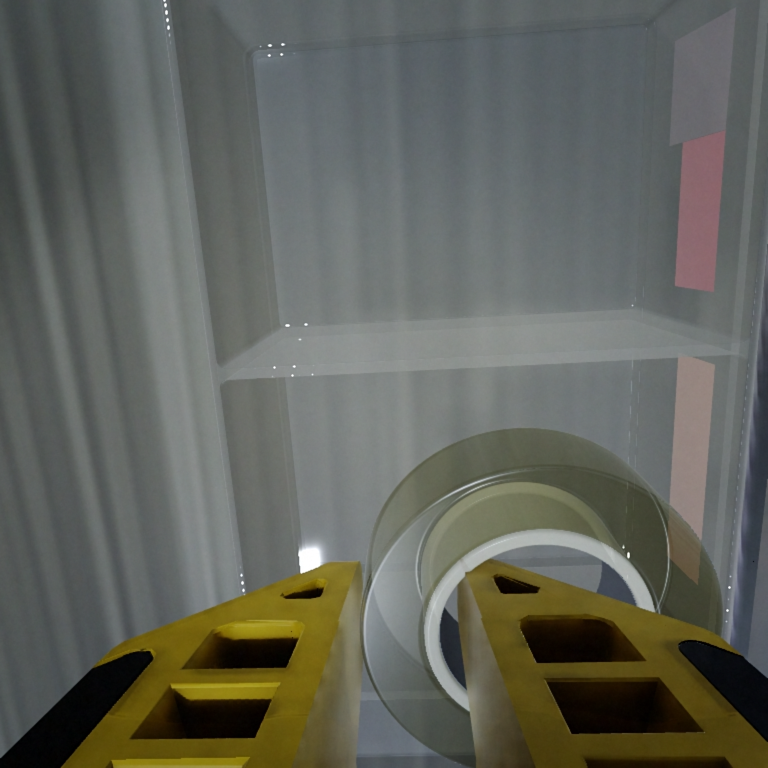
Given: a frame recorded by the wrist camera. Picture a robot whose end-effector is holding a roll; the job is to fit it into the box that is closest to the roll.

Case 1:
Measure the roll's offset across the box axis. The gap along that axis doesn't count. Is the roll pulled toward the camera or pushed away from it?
pushed
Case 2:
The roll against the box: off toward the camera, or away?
away
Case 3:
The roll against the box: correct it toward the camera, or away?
toward the camera
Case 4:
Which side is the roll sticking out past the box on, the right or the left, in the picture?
right
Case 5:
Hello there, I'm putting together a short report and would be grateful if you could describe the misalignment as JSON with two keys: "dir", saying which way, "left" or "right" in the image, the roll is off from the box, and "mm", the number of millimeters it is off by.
{"dir": "right", "mm": 4.6}
